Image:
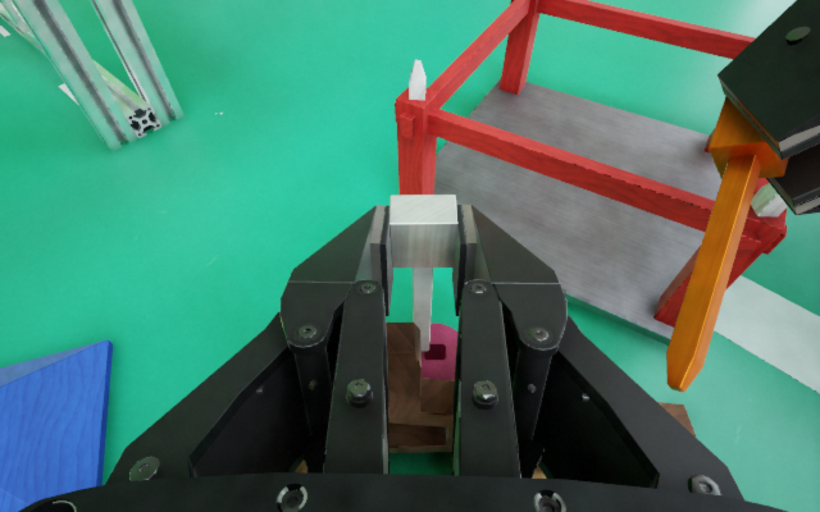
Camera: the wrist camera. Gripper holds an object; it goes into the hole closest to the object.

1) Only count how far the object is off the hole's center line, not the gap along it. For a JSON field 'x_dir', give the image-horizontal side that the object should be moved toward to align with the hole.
right

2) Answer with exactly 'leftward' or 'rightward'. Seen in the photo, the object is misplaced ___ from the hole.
leftward

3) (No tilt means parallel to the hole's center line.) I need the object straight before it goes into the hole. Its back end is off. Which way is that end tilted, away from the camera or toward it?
Away from the camera.

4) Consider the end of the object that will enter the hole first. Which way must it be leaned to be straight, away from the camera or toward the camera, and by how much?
Away from the camera, 2°

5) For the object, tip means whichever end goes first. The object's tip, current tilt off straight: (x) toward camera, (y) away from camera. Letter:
x
